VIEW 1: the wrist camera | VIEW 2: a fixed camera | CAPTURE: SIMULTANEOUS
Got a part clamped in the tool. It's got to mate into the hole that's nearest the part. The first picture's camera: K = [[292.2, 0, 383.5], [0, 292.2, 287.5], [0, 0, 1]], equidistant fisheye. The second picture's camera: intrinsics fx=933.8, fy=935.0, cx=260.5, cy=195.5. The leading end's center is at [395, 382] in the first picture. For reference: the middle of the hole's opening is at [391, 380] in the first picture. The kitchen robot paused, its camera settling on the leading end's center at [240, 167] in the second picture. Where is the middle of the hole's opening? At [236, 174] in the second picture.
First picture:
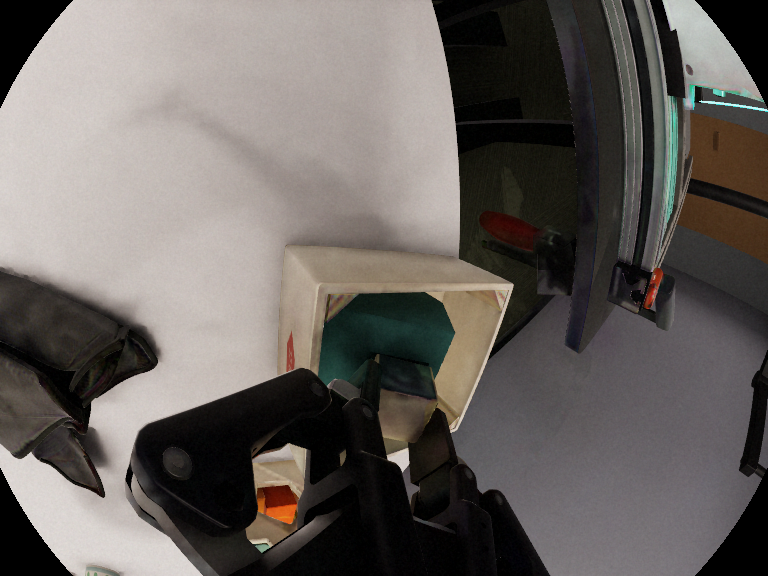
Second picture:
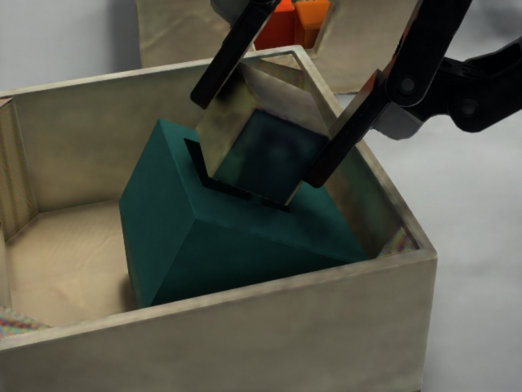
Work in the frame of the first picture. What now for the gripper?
Tilt the part's tail end 5 degrees further from the camera, pivoting on its leading end. Twist it 2 degrees anticlockwise, as seen from its tail end. Shift the part 0.2 cm to the left and 0.2 cm further from the camera. Then push it straight in.

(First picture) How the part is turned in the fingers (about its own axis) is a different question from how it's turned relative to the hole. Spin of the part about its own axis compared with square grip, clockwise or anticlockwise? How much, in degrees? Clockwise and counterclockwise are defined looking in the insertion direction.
anticlockwise, 25 degrees

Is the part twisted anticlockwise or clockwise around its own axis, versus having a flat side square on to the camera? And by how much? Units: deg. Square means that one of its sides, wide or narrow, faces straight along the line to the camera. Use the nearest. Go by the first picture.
clockwise, 20 degrees
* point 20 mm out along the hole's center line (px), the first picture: [392, 407]
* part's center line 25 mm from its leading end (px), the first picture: [397, 414]
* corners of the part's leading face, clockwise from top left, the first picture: [376, 352], [431, 366], [412, 408], [361, 396]
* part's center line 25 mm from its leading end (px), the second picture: [279, 105]
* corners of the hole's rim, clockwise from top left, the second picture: [182, 137], [265, 164], [291, 214], [203, 186]
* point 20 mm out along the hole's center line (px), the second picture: [263, 123]
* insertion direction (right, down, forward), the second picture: [-0.45, 0.81, 0.38]
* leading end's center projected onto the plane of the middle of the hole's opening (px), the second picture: [234, 177]
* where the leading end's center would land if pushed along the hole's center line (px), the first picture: [395, 377]
